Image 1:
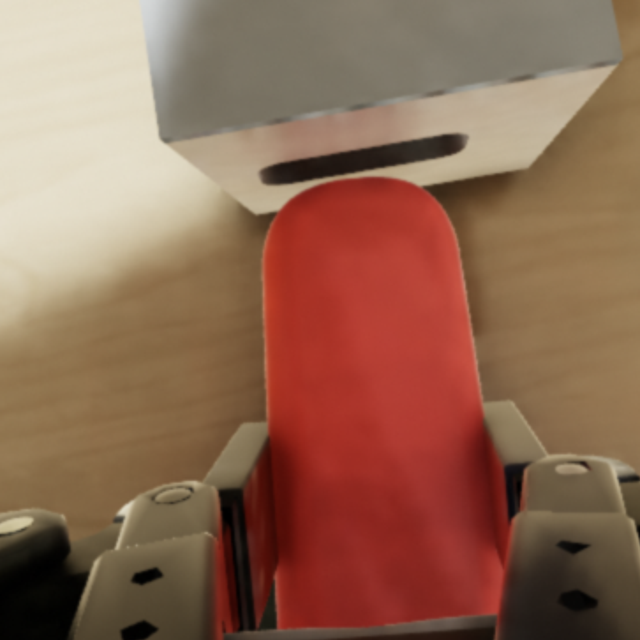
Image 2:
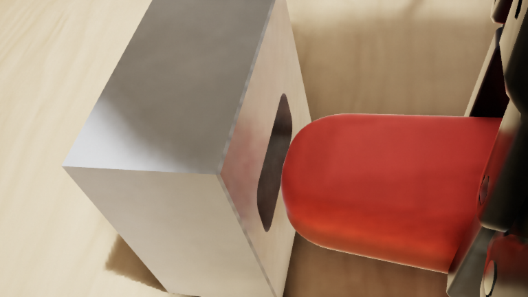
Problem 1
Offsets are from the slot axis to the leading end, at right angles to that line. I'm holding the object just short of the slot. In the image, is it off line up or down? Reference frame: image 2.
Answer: down
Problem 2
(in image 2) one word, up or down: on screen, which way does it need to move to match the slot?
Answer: up
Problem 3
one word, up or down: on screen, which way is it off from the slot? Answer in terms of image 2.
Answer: down
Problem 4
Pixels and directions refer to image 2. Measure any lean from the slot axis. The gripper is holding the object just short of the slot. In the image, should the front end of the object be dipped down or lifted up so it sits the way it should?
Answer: down
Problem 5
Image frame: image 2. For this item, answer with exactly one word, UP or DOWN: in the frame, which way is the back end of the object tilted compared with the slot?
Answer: DOWN
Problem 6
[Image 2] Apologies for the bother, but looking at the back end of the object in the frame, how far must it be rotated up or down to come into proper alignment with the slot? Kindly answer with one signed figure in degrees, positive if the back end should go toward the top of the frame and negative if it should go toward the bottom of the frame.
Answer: +3°
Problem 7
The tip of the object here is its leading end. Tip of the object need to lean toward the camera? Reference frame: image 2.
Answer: Yes
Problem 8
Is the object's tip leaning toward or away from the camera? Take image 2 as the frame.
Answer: It's leaning away from the camera.
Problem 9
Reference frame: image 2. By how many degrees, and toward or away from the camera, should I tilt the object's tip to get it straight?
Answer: 3 degrees, toward the camera.
